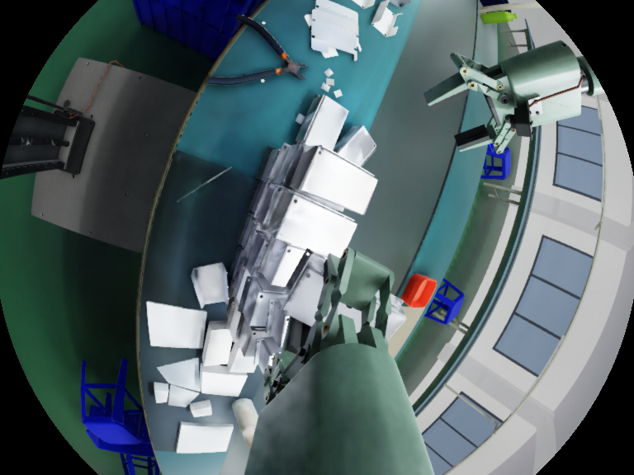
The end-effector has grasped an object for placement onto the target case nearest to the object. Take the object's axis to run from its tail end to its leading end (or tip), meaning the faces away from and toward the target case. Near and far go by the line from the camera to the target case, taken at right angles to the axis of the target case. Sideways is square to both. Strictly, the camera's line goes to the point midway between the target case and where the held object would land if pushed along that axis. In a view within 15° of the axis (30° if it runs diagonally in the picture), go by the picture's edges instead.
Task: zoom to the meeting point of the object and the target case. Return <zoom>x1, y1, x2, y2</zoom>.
<zoom>180, 120, 450, 390</zoom>
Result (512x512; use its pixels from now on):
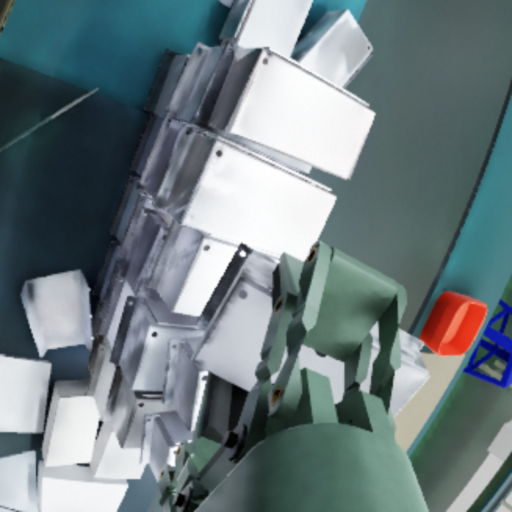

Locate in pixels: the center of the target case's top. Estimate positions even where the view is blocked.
(253, 291)

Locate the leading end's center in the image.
(310, 336)

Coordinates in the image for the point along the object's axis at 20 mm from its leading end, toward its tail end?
(310, 357)

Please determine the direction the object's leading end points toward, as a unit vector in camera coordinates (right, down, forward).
[0.12, -0.25, 0.96]

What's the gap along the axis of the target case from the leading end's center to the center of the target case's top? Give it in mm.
68.4 mm

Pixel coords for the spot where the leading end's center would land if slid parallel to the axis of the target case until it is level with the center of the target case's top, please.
(247, 281)

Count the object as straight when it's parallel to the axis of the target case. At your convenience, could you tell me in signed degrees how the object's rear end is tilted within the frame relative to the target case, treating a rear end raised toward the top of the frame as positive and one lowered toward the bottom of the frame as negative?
-22°

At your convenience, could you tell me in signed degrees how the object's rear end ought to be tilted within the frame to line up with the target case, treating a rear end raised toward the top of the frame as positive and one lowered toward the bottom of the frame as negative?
+22°

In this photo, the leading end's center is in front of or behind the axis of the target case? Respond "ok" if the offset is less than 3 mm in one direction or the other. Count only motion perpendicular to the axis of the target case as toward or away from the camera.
In front

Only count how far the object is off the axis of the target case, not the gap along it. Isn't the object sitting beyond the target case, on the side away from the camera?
No

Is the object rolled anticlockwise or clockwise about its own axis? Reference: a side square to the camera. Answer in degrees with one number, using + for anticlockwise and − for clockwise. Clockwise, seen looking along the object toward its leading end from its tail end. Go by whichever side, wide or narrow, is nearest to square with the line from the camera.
-31

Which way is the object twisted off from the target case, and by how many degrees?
Clockwise, 2°

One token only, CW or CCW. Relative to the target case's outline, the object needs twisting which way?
CCW

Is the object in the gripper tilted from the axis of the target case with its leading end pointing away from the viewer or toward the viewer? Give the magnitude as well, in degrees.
Away, 31°

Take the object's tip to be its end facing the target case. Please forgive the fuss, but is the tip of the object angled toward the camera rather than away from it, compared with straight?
No
